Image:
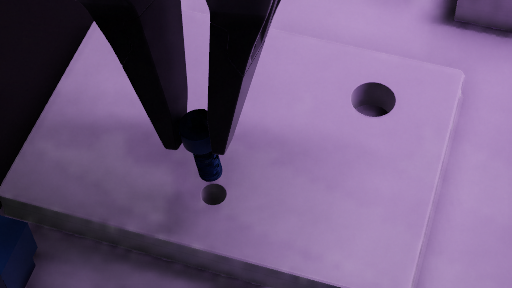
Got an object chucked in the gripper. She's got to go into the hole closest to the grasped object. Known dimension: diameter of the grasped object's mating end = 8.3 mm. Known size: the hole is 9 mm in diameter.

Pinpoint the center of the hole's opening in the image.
(213,194)
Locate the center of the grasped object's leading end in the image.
(211,172)
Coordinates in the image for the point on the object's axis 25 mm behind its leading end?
(199,131)
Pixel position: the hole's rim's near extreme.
(214,204)
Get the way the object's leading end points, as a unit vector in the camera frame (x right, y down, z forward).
[0.11, 0.56, 0.82]
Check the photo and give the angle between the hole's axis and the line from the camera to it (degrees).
34 degrees
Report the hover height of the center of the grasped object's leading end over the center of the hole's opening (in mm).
13.3 mm
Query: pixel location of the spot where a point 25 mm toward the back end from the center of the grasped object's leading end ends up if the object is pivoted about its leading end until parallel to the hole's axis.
(206,128)
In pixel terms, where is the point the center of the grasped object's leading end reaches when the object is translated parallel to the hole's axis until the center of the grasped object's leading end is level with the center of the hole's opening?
(213,194)
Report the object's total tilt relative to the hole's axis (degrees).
6 degrees
